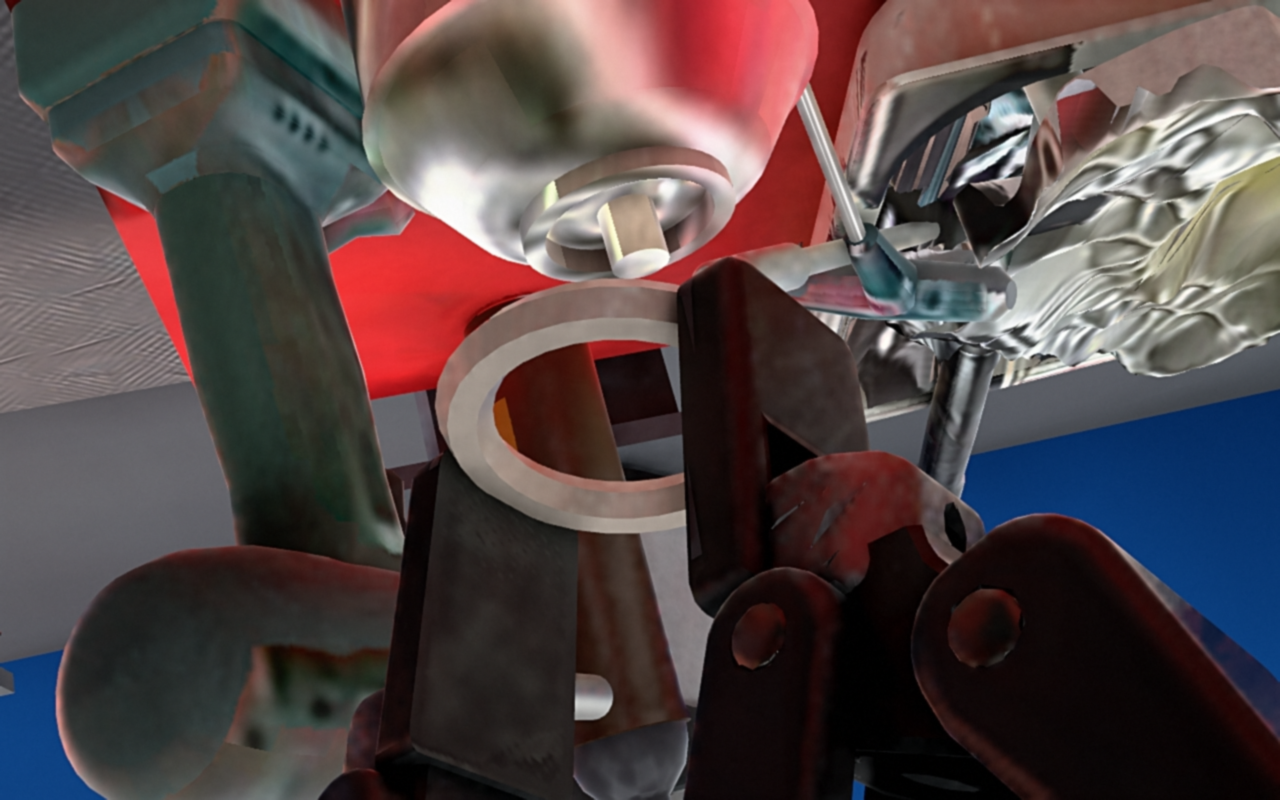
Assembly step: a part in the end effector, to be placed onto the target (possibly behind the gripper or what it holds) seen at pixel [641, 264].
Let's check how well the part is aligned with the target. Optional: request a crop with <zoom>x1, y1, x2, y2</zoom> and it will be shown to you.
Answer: <zoom>300, 40, 910, 650</zoom>
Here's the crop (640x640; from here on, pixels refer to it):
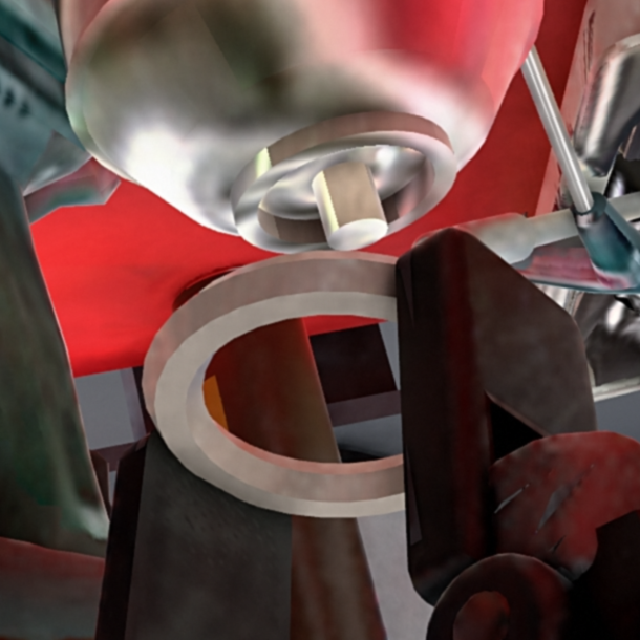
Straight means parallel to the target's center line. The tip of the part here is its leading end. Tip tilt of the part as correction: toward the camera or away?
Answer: As correction, the tip should be tilted 21° toward the camera.
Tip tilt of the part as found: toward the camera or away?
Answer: As found, the tip is tilted 21° away from the camera.
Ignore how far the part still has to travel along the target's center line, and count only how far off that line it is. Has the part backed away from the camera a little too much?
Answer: No
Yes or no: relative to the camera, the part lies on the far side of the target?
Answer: No
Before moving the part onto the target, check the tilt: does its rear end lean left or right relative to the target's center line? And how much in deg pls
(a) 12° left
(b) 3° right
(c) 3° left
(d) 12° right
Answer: a
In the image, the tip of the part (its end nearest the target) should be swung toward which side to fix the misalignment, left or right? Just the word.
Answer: left
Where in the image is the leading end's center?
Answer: [336, 376]
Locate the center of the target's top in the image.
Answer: [357, 235]
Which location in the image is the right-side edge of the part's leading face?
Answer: [520, 353]
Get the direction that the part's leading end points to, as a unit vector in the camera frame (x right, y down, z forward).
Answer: [0.00, -0.76, 0.64]
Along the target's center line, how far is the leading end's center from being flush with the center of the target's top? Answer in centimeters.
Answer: 2.48 cm
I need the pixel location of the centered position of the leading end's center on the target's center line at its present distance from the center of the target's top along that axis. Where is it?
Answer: [409, 411]
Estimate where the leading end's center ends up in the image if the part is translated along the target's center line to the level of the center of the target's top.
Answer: [283, 181]
